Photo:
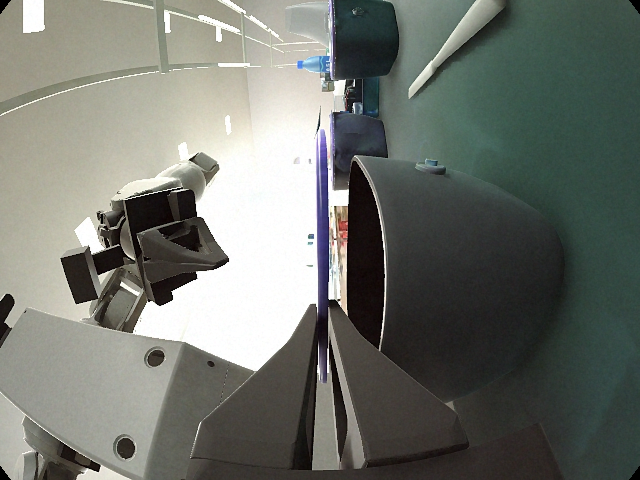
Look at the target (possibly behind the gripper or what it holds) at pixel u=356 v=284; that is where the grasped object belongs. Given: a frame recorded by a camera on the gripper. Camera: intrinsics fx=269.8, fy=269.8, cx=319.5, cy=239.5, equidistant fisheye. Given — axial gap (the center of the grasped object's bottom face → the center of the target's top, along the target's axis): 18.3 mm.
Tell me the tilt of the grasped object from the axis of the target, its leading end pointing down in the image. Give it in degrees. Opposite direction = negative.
0

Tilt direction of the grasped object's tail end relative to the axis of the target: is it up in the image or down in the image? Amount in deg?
0°

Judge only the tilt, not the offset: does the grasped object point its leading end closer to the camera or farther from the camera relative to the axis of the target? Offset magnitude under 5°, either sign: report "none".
none

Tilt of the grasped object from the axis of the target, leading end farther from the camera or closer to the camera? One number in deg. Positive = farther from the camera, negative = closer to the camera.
1

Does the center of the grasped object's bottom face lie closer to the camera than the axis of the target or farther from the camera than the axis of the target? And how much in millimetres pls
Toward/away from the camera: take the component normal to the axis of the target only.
Hard to tell from this view: somewhere between 3.0 mm closer and 17.0 mm farther. I'd look again from closer, or from another side.
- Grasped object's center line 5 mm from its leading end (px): (317, 248)
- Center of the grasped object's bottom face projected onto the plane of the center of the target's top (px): (354, 248)
